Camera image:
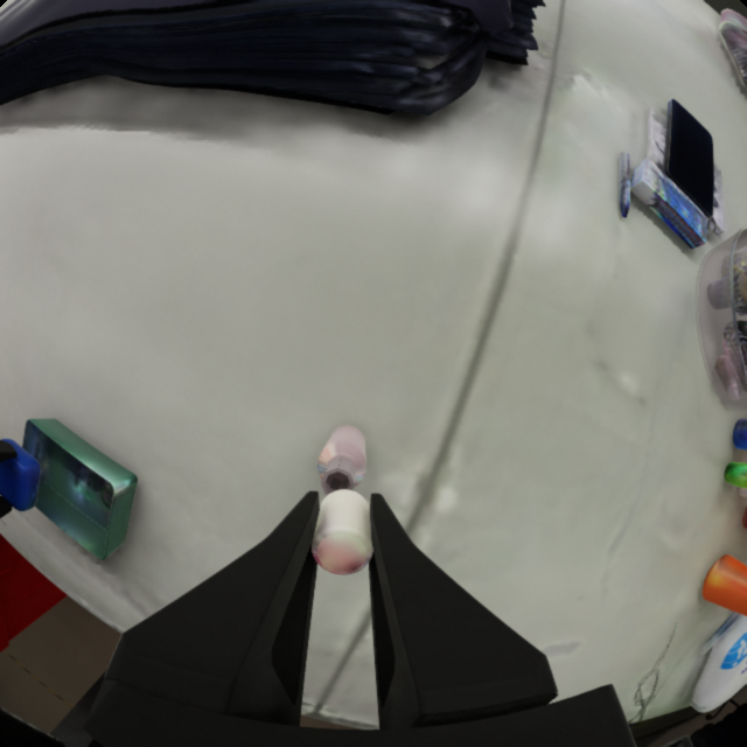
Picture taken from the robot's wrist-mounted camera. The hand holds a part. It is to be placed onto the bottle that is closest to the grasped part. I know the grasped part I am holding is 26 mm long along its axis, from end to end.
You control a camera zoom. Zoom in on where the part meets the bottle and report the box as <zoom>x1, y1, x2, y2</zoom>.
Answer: <zoom>300, 440, 430, 570</zoom>
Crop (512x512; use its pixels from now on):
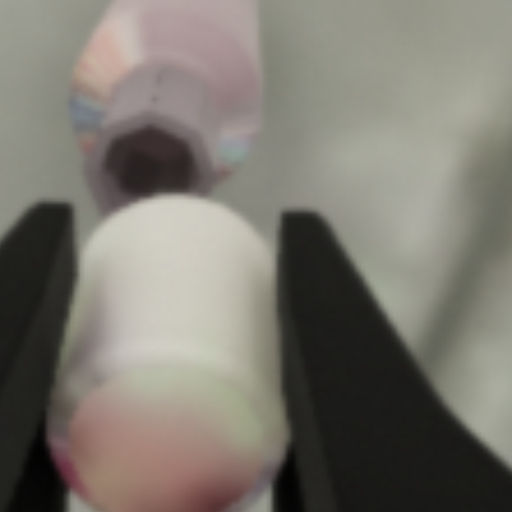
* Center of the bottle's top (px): x=149, y=174
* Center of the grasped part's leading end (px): x=177, y=277
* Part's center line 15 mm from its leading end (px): x=171, y=367
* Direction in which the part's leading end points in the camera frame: [-0.04, -0.10, 0.99]
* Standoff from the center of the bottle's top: 15.7 mm
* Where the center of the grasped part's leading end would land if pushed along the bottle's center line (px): x=184, y=222
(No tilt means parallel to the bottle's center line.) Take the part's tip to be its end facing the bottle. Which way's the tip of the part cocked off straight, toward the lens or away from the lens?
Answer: Toward
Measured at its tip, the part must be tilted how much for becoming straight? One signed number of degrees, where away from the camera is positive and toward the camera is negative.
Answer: +7°
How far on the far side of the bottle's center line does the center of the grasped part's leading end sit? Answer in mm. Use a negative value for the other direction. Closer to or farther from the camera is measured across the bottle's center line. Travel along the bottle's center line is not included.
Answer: 4.1
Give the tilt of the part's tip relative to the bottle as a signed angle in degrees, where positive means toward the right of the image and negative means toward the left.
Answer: -2°
